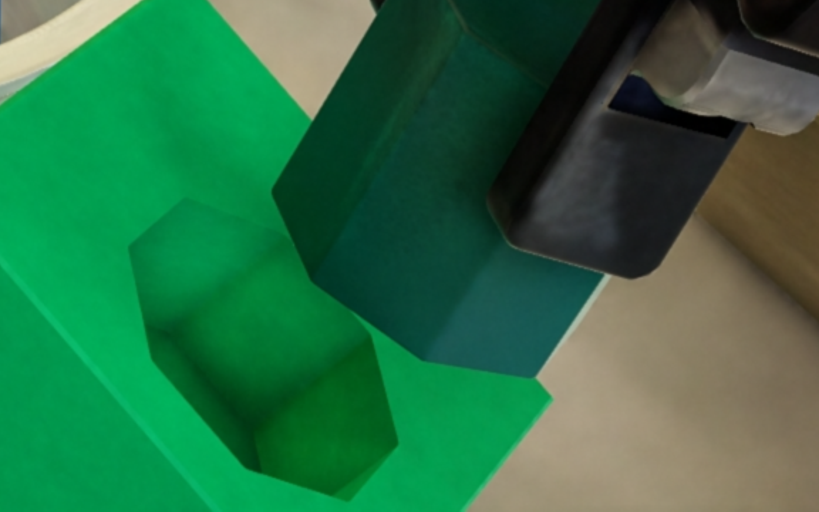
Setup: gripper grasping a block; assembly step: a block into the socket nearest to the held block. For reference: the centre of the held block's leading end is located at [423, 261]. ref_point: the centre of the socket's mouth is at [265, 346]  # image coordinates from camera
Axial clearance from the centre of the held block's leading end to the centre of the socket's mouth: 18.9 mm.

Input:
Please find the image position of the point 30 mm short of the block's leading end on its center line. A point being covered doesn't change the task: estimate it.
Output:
[541, 75]
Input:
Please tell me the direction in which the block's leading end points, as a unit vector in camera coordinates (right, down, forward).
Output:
[-0.43, 0.76, 0.49]
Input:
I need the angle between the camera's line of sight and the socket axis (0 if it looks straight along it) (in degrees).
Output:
57°
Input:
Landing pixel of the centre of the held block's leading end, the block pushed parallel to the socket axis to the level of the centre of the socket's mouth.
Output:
[321, 344]
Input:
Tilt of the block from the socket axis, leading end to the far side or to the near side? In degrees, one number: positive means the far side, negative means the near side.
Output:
+1
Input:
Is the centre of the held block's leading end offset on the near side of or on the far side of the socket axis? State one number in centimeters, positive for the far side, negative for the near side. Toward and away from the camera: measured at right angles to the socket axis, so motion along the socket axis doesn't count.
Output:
+1.02
